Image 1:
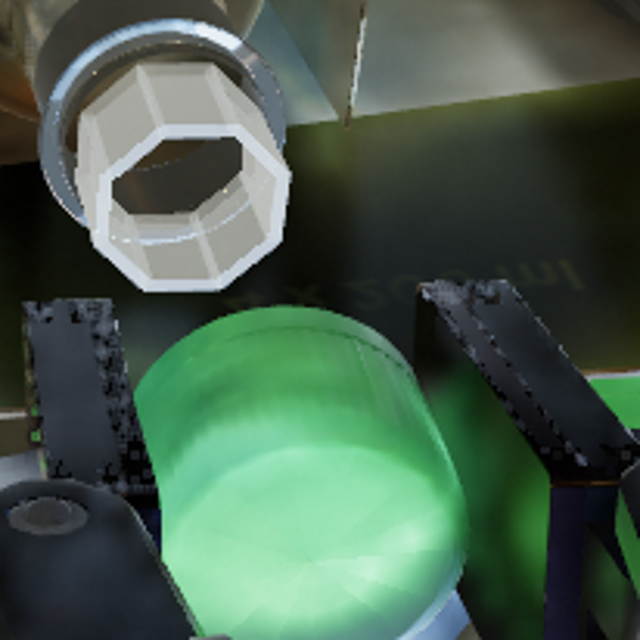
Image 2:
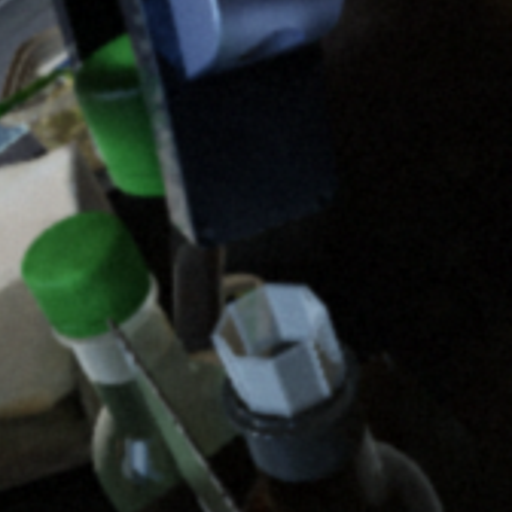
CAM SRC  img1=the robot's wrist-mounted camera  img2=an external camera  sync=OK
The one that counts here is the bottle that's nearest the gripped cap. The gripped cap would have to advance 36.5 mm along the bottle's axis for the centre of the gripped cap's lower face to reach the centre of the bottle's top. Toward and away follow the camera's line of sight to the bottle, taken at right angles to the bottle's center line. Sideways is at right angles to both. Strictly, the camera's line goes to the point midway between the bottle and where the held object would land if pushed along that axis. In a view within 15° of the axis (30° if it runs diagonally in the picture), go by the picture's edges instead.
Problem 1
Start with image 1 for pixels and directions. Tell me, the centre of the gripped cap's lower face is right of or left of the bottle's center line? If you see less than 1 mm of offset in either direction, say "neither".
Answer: neither

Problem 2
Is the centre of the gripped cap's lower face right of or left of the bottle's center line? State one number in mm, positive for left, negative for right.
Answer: 0.6

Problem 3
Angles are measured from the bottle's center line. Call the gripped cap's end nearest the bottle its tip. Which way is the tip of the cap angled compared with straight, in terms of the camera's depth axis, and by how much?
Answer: Away from the camera, 4°

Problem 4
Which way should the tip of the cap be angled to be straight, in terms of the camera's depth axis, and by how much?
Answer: Toward the camera, 4°

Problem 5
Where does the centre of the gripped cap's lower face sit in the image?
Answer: (272, 435)

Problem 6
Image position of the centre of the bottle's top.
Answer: (191, 210)

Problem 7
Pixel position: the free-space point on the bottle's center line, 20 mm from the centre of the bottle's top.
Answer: (235, 321)

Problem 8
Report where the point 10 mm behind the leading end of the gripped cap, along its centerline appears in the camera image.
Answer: (293, 507)

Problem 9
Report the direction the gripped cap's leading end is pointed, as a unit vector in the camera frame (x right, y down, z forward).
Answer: [-0.03, -0.47, 0.88]

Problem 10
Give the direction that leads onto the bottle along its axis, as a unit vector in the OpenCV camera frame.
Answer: [-0.09, -0.51, 0.86]

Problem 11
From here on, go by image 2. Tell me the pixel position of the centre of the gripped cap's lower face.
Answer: (194, 148)

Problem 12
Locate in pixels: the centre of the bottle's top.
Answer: (268, 322)

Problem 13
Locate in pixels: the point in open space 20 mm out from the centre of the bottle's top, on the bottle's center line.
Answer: (233, 233)

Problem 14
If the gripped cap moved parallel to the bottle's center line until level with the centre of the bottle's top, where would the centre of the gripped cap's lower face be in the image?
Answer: (264, 322)

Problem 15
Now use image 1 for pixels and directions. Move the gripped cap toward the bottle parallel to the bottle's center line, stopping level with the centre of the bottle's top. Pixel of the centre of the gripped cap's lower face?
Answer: (186, 214)
